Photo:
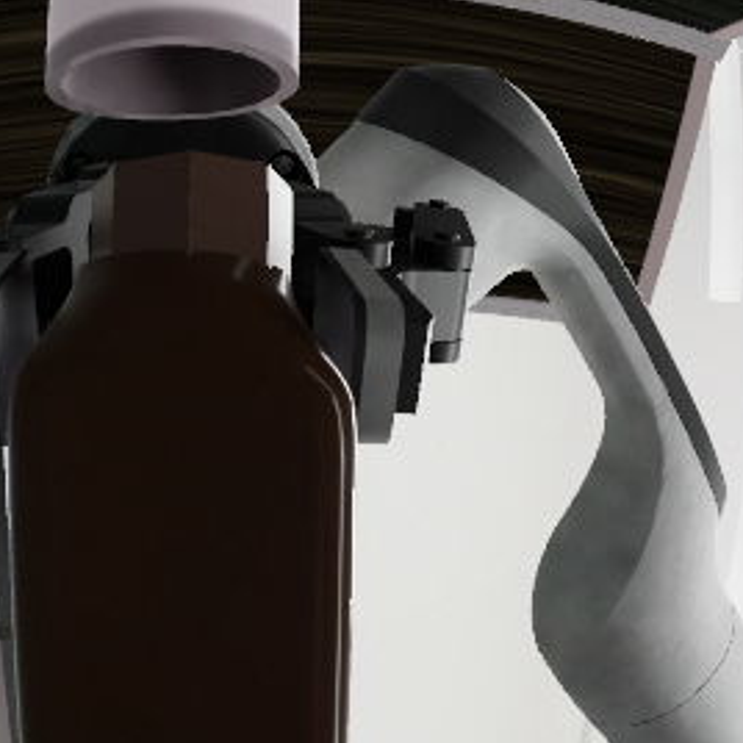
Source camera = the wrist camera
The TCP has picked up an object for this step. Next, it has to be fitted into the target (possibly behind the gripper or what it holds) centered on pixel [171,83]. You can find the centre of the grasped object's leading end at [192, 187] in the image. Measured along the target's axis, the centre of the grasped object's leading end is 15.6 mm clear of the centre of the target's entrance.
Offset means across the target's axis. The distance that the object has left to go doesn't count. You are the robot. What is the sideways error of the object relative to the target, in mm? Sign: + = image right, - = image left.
+3.1 mm
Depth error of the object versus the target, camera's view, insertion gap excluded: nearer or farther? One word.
farther
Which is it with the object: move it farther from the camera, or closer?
Move it closer to the camera, 7.2 mm.
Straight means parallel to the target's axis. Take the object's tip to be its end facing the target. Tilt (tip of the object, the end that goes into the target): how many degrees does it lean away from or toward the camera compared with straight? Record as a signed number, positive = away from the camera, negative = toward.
8°
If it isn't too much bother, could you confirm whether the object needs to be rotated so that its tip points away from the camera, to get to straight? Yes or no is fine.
No
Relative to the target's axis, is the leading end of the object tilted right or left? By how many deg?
Right, 1°
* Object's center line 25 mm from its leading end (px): [190, 337]
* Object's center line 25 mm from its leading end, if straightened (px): [192, 339]
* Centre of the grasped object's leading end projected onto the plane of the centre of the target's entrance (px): [191, 97]
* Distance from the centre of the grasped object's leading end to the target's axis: 7.8 mm
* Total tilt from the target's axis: 8°
